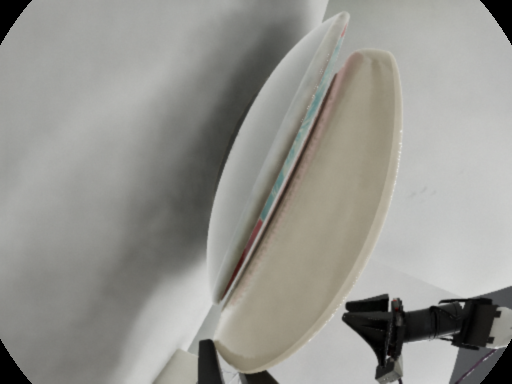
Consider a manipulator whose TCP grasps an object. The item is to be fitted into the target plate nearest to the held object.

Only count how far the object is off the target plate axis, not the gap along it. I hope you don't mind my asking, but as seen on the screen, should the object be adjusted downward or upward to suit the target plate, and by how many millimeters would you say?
Upward, 23.5 mm
